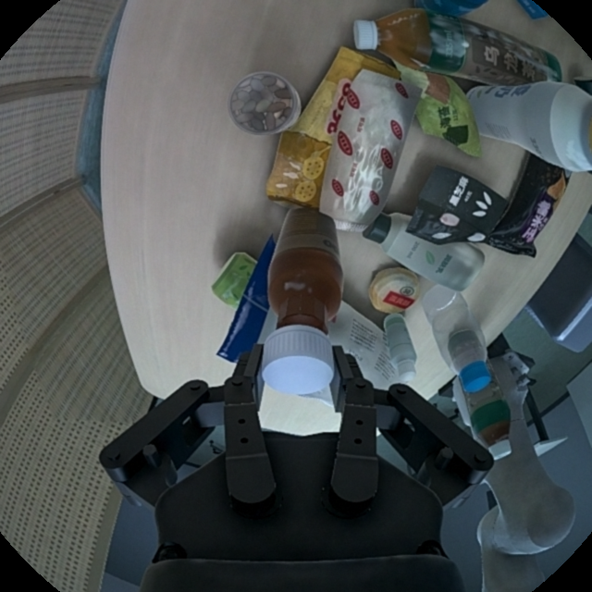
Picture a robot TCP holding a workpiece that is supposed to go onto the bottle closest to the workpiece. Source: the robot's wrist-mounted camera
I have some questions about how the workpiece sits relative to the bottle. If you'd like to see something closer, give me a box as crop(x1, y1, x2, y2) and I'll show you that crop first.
crop(210, 260, 340, 390)
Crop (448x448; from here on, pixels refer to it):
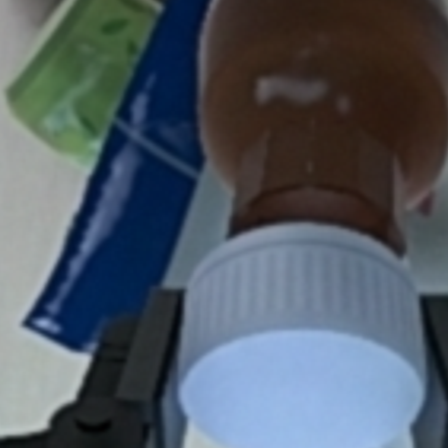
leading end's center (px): [301, 300]
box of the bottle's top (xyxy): [225, 182, 405, 307]
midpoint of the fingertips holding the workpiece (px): [301, 355]
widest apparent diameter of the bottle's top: 180 px
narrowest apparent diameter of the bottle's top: 123 px
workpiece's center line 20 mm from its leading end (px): [301, 399]
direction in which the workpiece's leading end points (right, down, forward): [0.00, -0.62, 0.78]
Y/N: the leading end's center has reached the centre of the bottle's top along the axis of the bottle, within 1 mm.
no
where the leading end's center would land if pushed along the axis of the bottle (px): [307, 236]
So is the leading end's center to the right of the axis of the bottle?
no
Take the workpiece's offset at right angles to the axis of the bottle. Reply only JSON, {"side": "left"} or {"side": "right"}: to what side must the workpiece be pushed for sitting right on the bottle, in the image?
{"side": "right"}
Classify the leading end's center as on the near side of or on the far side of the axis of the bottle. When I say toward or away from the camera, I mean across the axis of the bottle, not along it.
near side
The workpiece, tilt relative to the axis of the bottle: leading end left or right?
left
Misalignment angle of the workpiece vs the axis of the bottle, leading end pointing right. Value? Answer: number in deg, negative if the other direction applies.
-4
